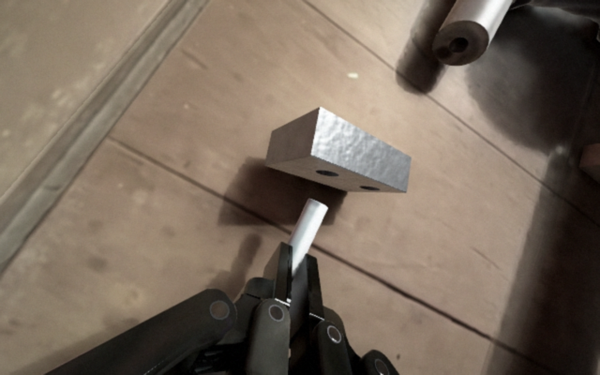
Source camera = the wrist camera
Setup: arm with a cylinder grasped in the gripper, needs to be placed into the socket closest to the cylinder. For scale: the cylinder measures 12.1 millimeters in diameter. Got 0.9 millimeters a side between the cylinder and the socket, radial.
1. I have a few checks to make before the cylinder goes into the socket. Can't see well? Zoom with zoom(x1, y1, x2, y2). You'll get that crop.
zoom(250, 130, 420, 300)
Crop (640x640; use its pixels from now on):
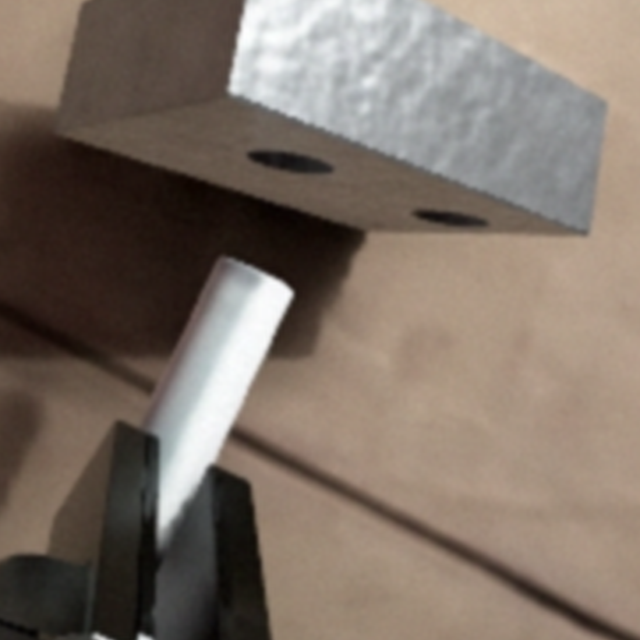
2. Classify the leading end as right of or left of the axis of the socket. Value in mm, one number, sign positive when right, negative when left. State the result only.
-1.9
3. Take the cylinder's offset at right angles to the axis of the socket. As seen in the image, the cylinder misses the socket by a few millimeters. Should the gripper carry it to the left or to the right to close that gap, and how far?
To the right, 1.9 mm
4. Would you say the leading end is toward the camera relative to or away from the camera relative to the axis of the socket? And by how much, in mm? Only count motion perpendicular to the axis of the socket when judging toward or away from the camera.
Can't tell exactly from this view: probably between 13.0 mm toward and 2.0 mm toward. A closer look or another angle would help.
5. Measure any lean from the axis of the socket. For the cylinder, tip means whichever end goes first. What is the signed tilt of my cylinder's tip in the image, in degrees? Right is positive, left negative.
15°
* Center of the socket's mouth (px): [289, 162]
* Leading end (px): [256, 273]
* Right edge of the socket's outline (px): [334, 170]
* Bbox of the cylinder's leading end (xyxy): [220, 255, 293, 291]
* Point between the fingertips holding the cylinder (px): [147, 498]
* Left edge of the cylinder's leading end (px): [220, 256]
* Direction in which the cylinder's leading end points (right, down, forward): [0.44, -0.89, 0.11]
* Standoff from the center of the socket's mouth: 18.5 mm
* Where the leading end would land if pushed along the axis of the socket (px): [279, 154]
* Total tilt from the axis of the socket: 15 deg
